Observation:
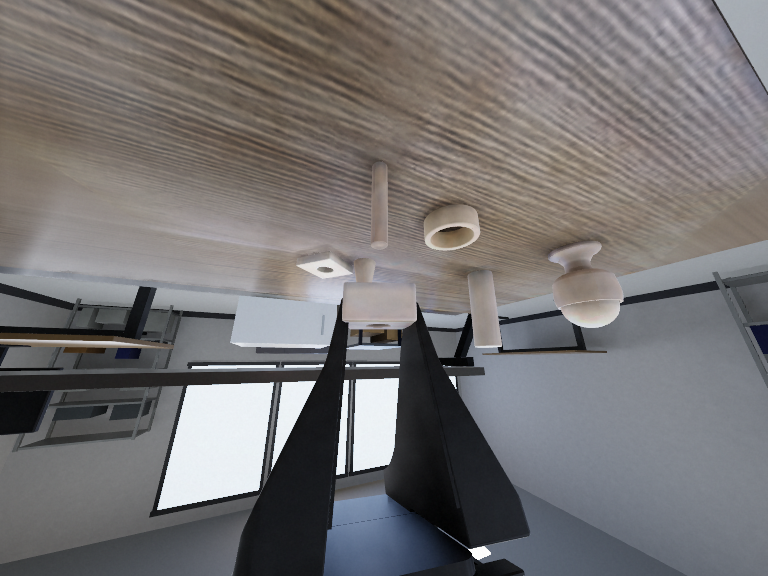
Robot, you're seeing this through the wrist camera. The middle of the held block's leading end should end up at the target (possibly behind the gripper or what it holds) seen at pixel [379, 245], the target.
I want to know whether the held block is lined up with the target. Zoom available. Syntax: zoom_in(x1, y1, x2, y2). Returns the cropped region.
zoom_in(310, 210, 440, 340)
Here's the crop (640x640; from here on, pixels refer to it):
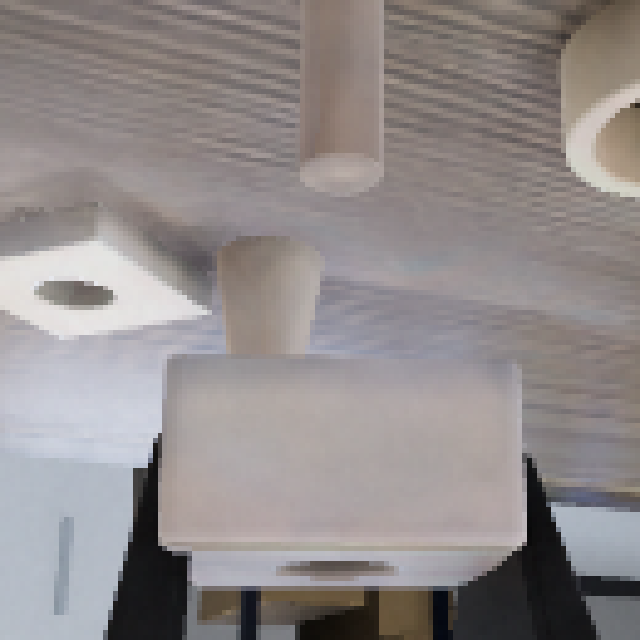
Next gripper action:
It's lined up and straight, so guide it straight on.
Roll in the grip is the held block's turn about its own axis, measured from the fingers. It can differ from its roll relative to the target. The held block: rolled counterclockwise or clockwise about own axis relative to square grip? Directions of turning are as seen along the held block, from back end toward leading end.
counterclockwise
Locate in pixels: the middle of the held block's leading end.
(338, 403)
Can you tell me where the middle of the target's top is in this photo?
(341, 176)
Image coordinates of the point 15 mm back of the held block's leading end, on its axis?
(339, 561)
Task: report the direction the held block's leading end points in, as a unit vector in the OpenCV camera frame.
[-0.01, -0.96, 0.29]
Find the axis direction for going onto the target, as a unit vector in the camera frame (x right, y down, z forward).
[0.00, -0.95, 0.31]
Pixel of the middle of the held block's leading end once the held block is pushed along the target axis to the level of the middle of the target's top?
(339, 174)
